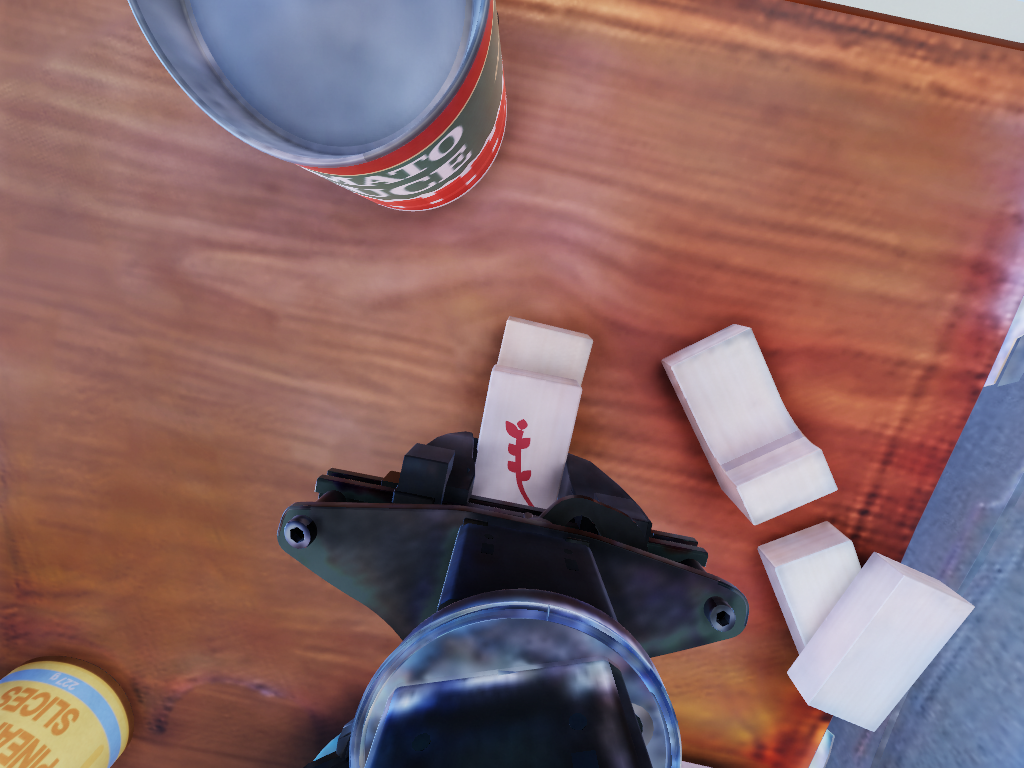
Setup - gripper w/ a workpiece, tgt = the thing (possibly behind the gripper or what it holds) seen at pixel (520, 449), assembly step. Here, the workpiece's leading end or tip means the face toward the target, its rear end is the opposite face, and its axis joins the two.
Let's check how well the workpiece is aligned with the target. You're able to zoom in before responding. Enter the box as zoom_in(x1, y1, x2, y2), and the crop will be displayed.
zoom_in(310, 160, 800, 650)
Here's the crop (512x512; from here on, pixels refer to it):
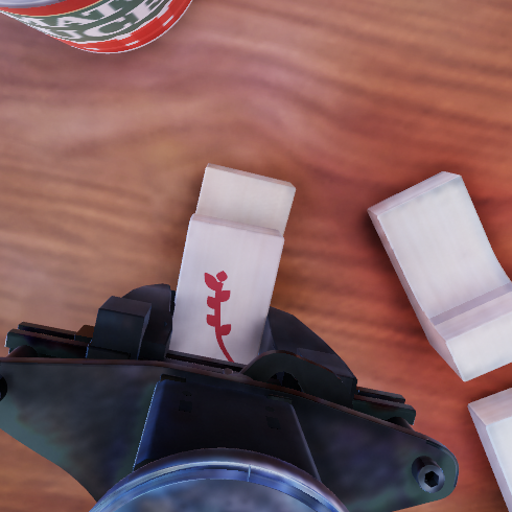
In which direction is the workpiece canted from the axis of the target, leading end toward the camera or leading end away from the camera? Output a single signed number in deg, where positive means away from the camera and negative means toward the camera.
3.2
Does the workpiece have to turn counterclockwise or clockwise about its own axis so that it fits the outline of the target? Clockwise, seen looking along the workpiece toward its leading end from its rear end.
clockwise
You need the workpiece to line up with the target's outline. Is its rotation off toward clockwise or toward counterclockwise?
It's off toward counterclockwise.
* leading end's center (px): (218, 306)
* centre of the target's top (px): (219, 302)
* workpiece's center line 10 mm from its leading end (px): (218, 317)
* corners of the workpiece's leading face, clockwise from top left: (192, 212), (279, 229), (242, 394), (160, 379)
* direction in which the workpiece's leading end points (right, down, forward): [0.02, -0.18, 0.98]
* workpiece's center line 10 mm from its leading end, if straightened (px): (217, 318)
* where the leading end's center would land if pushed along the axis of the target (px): (218, 302)
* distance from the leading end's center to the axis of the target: 0 mm
